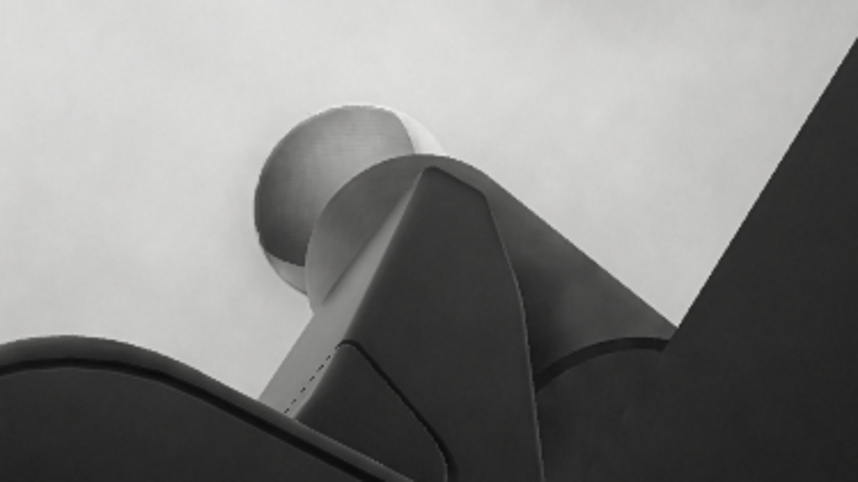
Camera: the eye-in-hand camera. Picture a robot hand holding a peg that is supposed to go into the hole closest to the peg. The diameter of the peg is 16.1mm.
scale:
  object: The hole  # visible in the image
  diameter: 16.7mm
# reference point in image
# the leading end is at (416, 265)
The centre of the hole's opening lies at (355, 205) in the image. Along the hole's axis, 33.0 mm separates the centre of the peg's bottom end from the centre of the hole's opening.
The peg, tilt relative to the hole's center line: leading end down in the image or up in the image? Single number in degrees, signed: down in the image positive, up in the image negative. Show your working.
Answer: Leading end at (416, 265)
30 mm back along its center line: (531, 386)
If it were straight, that would be at (532, 376)
The difference has a component of 9.5 px down in the image
At about 16.57 px/mm, that's 9.5 / 16.57 = 0.6 mm
Its tail end leans asin(0.6 / 30) = 1° that way, so its leading end points up in the image
Answer: -1

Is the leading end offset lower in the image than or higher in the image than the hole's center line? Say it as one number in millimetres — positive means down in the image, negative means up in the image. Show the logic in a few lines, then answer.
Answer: Leading end at (416, 265), hole at (355, 205)
Gap along the axis ≈ 33.0 mm
Pushed straight in, it lands at (326, 178)
Its miss has a component of 27.9 px up in the image
Scale that way ≈ 11.86 px/mm
Offset = 27.9 / 11.86 = 2.4 mm
Answer: -2.4

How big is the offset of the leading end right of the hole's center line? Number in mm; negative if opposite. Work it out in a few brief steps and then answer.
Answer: Leading end at (416, 265), hole at (355, 205)
Gap along the axis ≈ 33.0 mm
Pushed straight in, it lands at (326, 178)
Its miss has a component of 28.9 px left
Scale that way ≈ 11.84 px/mm
Offset = 28.9 / 11.84 = 2.4 mm
Answer: -2.4

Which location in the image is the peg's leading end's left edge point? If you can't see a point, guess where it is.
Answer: (303, 270)

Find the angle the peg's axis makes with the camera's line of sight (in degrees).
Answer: 19°
